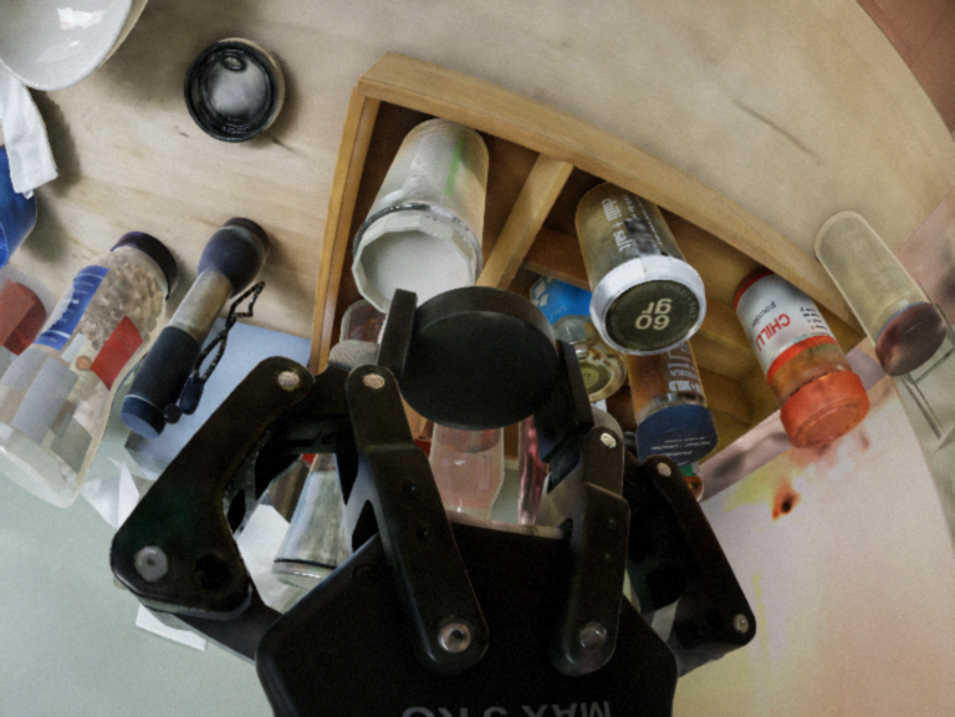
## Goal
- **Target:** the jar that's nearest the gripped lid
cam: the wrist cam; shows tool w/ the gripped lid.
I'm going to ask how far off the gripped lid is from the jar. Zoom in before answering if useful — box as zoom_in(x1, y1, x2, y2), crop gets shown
zoom_in(230, 120, 660, 550)
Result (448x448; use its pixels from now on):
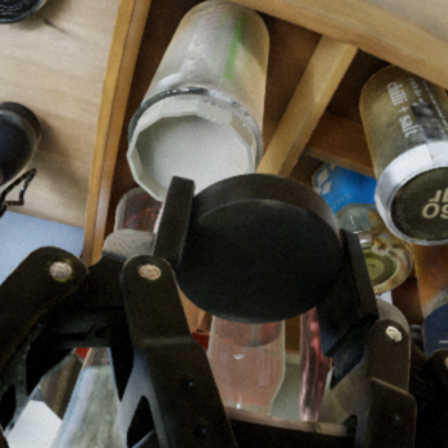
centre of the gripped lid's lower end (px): (257, 242)
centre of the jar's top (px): (189, 165)
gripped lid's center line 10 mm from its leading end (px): (258, 265)
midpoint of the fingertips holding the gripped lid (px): (257, 220)
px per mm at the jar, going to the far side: 2.2
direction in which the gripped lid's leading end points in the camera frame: [-0.02, -0.67, 0.75]
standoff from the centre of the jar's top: 27.0 mm
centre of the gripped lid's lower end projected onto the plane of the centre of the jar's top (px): (261, 183)
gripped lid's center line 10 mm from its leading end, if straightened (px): (255, 268)

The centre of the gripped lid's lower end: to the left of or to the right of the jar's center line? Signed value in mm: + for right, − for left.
+25.0

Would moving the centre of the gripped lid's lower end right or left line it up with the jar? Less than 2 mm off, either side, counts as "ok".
left

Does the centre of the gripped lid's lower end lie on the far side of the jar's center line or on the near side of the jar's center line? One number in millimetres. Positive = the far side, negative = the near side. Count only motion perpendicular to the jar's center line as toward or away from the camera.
+3.6

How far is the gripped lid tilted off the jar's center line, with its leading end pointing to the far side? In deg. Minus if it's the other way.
+8

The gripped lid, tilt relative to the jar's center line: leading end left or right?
left

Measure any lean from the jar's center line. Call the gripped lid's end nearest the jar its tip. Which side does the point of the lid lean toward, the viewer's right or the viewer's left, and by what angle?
The viewer's left, 3°
